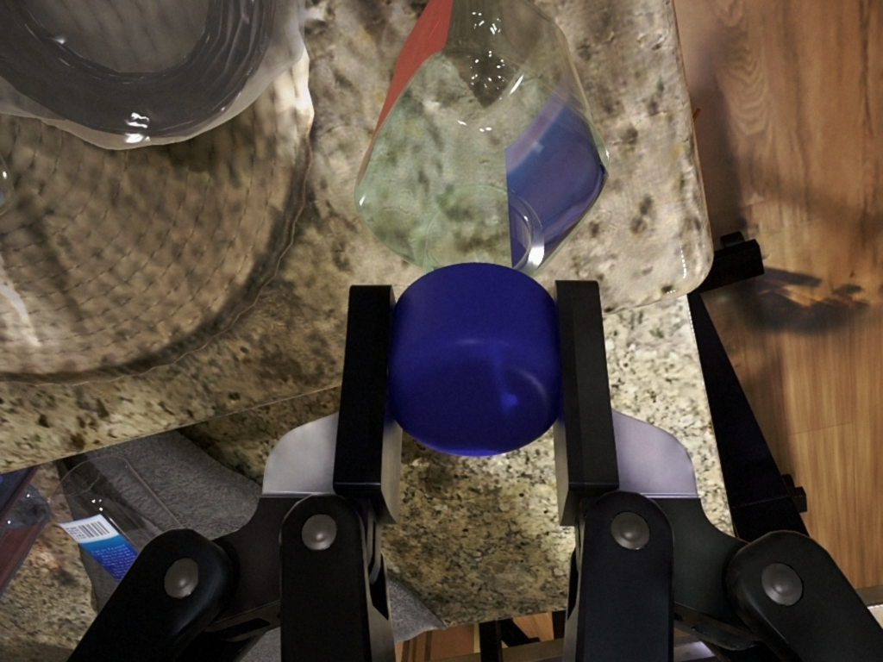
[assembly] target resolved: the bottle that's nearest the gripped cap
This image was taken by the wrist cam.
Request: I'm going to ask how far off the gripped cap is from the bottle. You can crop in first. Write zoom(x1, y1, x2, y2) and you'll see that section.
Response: zoom(260, 120, 710, 570)
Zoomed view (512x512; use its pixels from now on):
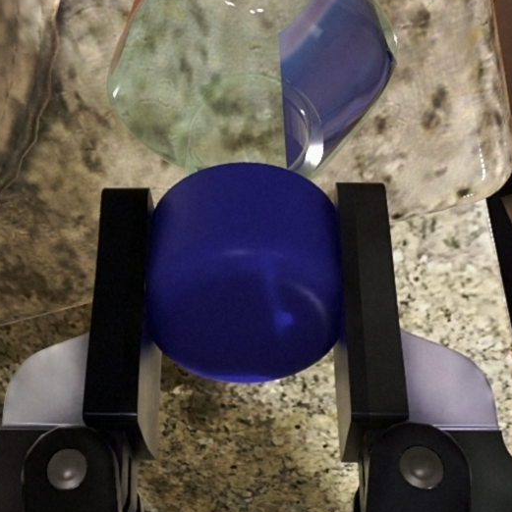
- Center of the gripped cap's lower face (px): (244, 237)
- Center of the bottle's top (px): (247, 178)
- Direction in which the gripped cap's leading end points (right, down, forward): [0.04, -0.68, 0.73]
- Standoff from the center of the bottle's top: 2.94 cm
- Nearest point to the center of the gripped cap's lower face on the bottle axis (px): (246, 271)
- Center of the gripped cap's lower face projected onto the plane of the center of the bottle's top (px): (246, 146)
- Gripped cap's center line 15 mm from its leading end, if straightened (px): (243, 297)

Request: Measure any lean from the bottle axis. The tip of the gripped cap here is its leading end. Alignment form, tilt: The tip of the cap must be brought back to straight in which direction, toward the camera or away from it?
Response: The tip must be brought back 6° away from the camera.

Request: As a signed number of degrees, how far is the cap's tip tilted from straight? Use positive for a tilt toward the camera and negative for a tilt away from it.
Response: +6°

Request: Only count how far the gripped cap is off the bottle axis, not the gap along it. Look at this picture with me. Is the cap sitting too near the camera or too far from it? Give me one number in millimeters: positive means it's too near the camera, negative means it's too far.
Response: +7.3 mm
